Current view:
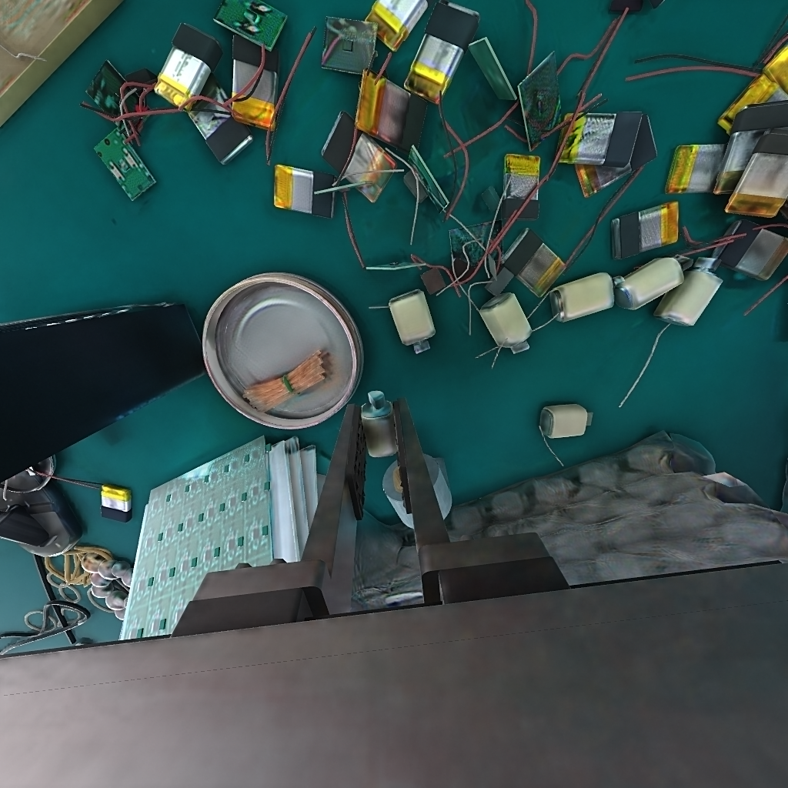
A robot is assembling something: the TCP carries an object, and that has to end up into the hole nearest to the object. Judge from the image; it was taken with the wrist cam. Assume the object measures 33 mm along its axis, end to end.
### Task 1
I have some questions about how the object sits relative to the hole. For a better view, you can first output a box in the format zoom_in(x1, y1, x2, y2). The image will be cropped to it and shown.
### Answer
zoom_in(310, 380, 470, 540)
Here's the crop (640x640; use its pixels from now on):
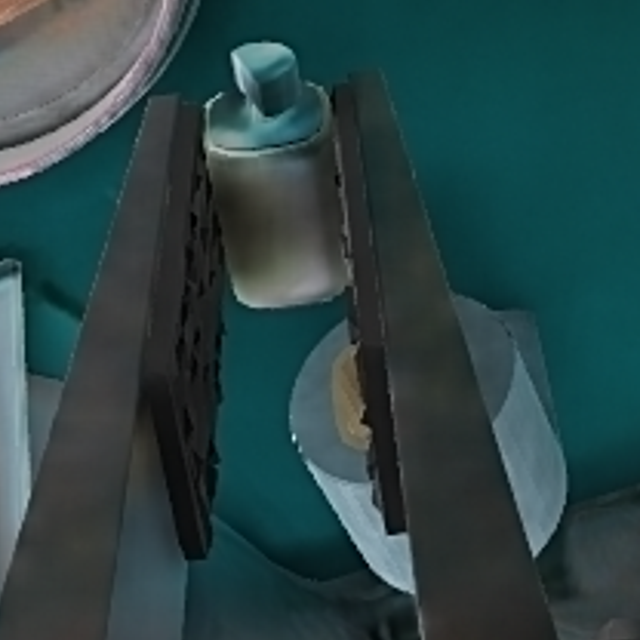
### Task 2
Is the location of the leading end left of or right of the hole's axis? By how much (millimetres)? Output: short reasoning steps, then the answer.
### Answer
Leading end at [293, 274], hole at [399, 380]
Gap along the axis ≈ 21.6 mm
Pushed straight in, it lands at [351, 381]
Its miss has a component of 42.2 px left
Scale that way ≈ 7.33 px/mm
Offset = 42.2 / 7.33 = 5.8 mm
So: left, 5.8 mm
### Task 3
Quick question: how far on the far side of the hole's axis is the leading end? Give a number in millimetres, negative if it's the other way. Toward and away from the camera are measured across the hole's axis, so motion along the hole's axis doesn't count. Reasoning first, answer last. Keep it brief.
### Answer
Leading end at [293, 274], hole at [399, 380]
Gap along the axis ≈ 21.6 mm
Pushed straight in, it lands at [351, 381]
Its miss has a component of 23.2 px away from the camera
Scale that way ≈ 5.36 px/mm
Offset = 23.2 / 5.36 = 4.3 mm
So: 4.3
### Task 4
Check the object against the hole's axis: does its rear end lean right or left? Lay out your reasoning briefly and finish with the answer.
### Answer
Leading end at [293, 274]
30 mm back along its center line: [260, 81]
If it were straight, that would be at [196, 99]
The difference has a component of 64.7 px right
At about 8.62 px/mm, that's 64.7 / 8.62 = 7.5 mm
Its rear end leans asin(7.5 / 30) = 14° that way, so its leading end points left
So: right
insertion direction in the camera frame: [0.36, 0.77, 0.52]
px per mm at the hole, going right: 7.4
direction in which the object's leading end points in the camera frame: [0.11, 0.85, 0.52]
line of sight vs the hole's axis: 44°
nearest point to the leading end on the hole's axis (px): [343, 272]
